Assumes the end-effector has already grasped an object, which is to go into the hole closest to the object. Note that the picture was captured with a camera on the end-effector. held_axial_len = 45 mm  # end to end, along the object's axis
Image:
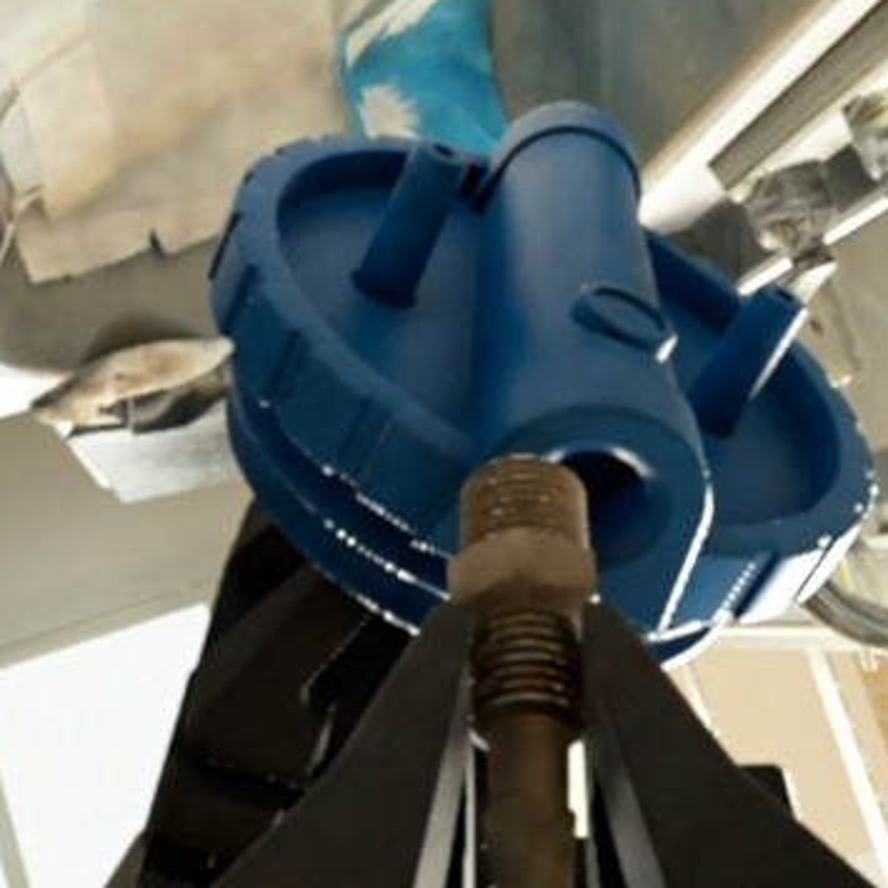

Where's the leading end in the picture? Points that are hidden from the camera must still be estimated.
(522, 493)

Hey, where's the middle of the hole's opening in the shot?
(590, 508)

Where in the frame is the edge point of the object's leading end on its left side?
(460, 496)

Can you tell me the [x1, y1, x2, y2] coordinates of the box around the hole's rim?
[517, 447, 664, 565]

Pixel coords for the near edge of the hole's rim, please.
(589, 447)

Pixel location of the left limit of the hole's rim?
(517, 511)

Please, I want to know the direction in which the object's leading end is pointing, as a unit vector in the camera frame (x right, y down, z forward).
[0.02, -0.70, 0.71]

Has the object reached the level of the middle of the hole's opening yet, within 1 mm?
No

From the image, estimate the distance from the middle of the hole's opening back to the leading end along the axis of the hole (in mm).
8.1 mm

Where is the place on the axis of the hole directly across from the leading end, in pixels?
(594, 552)

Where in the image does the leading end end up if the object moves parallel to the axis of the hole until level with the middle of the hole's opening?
(522, 451)

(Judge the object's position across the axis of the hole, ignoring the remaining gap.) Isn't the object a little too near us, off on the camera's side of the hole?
Yes

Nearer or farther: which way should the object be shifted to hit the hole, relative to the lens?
Farther

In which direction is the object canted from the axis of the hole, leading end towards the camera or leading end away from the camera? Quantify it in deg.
Towards, 13°

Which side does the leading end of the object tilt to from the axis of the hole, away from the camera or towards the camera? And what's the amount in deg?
Towards, 13°
